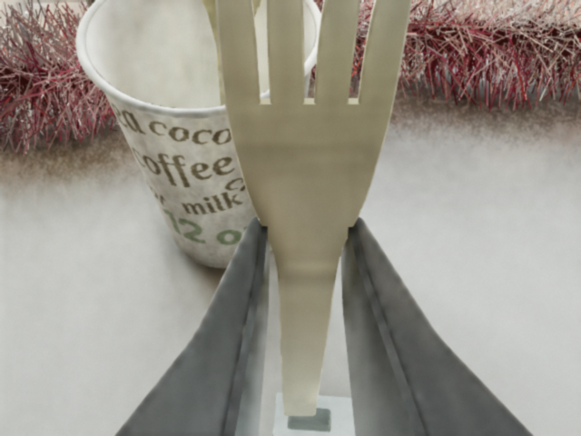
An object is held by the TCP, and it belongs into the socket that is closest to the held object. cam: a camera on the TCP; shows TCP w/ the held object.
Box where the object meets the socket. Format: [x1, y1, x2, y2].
[230, 316, 350, 436]
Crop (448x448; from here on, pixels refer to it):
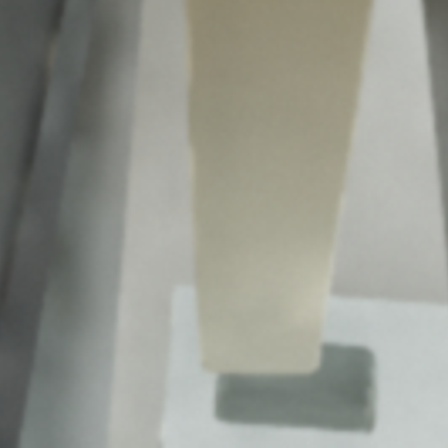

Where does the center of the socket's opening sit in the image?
(296, 383)

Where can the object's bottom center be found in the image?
(259, 354)

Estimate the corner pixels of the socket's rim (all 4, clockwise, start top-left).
(219, 334), (377, 346), (375, 434), (213, 421)

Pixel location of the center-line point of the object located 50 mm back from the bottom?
(269, 110)

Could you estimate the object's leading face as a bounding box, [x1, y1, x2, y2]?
[200, 335, 318, 374]

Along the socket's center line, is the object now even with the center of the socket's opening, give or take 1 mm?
no

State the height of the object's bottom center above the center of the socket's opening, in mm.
20.3 mm

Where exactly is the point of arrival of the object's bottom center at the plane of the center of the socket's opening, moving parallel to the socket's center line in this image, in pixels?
(256, 431)

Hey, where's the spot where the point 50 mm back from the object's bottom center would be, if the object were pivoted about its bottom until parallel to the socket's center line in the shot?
(270, 86)

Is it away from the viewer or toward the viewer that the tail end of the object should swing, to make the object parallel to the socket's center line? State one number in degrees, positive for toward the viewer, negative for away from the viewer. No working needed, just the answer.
-1.8

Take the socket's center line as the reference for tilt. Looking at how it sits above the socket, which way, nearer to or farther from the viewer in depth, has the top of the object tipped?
Toward the viewer

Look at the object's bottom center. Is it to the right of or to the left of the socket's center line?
left

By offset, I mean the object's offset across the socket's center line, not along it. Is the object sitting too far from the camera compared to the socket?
No

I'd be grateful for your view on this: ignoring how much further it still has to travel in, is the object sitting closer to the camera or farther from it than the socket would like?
closer

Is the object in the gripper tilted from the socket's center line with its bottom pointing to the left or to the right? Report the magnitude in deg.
0.0 degrees

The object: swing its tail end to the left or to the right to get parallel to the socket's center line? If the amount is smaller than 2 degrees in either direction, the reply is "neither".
neither

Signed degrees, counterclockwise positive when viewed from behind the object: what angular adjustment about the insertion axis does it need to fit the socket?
-4.0

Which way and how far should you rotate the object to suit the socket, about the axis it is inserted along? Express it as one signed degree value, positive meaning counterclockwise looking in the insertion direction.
-4.0°

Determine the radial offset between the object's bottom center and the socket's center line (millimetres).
5.6 mm
